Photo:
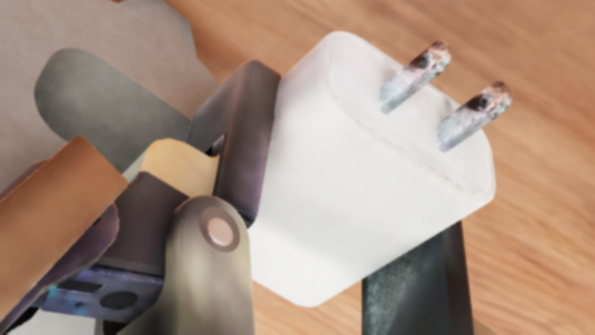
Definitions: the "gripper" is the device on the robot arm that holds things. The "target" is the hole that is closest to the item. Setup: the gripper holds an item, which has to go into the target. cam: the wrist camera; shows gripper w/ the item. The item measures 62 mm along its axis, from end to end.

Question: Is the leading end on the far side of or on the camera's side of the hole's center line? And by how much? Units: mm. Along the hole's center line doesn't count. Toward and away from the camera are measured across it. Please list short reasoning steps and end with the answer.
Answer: Leading end at [256, 230], hole at [125, 123]
Gap along the axis ≈ 2.4 mm
Pushed straight in, it lands at [249, 235]
Its miss has a component of 21.4 px away from the camera
Scale that way ≈ 3.06 px/mm
Offset = 21.4 / 3.06 = 7.0 mm
Answer: 7.0 mm to the far side

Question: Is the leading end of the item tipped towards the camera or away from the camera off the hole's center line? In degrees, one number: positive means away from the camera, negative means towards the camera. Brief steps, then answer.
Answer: If it were straight, the item would be seen about 52° from end-on
It's seen about 46° from end-on
Its rear end leans 52 - 46 = 6° towards the camera, so its leading end points away from the camera
Answer: +6

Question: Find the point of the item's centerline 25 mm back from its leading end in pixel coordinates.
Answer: [331, 173]

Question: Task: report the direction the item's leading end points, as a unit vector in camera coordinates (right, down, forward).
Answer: [-0.52, 0.60, 0.61]

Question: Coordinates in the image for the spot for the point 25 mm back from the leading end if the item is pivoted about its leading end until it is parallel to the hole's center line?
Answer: [337, 168]
